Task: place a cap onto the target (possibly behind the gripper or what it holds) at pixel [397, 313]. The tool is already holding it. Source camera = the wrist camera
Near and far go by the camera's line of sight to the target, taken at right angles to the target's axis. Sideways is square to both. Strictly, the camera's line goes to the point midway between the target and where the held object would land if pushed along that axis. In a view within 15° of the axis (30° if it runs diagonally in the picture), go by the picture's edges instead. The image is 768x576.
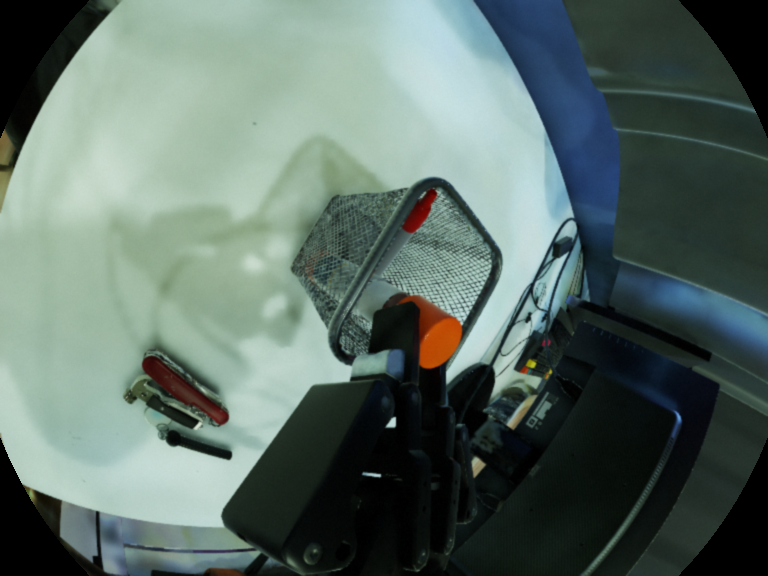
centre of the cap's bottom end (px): (408, 319)
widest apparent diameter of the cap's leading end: 54 px
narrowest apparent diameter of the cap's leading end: 36 px
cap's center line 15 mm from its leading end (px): (427, 333)
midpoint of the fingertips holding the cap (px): (412, 323)
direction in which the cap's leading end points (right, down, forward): [-0.53, -0.37, 0.77]
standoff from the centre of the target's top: 7 mm
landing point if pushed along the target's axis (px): (399, 314)

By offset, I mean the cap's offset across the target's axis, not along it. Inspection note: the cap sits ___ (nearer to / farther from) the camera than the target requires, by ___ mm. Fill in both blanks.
Farther from, 2 mm

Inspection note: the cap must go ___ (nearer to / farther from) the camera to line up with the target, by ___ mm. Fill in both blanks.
Nearer to, 2 mm

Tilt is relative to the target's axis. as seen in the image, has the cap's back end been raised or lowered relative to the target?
it's been lowered.
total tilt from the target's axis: 4.4°
